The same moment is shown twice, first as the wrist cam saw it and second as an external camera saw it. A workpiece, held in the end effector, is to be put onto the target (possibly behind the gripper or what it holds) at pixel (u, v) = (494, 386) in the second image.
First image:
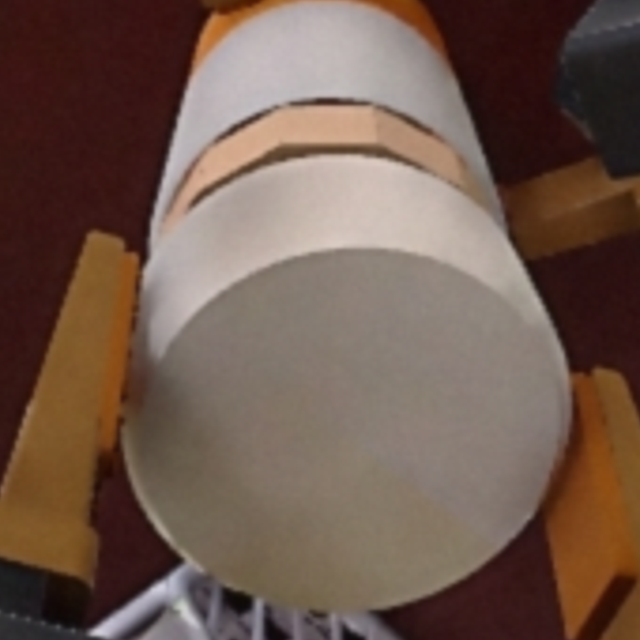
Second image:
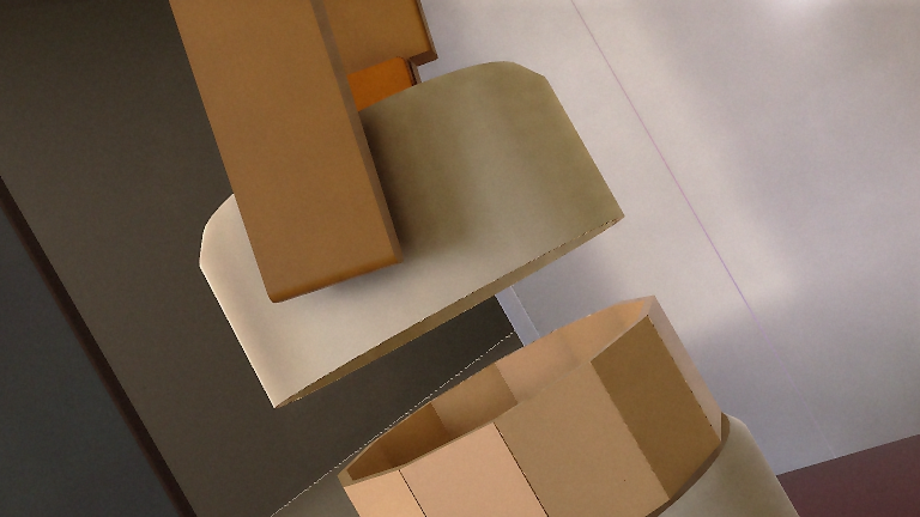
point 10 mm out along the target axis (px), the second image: (456, 320)
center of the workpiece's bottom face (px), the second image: (452, 313)

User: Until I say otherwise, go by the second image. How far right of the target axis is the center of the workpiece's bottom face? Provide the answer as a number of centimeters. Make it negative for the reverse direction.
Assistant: 0.00

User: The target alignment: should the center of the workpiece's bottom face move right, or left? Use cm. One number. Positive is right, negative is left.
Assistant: 0.00
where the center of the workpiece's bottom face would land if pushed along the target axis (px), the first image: (331, 313)
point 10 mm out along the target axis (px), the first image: (332, 344)
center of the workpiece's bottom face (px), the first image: (332, 348)
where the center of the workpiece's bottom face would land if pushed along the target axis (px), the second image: (494, 386)
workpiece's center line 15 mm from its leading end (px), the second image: (398, 213)
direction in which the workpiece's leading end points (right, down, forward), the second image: [0.48, 0.87, -0.08]
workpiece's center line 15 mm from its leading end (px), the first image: (344, 406)

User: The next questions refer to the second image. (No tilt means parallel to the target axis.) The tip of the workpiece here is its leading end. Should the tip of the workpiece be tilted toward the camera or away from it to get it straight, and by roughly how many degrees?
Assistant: Away from the camera, 4°

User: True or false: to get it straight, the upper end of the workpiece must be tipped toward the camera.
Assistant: True

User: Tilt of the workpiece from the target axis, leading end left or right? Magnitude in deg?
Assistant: 1° left
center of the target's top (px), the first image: (331, 313)
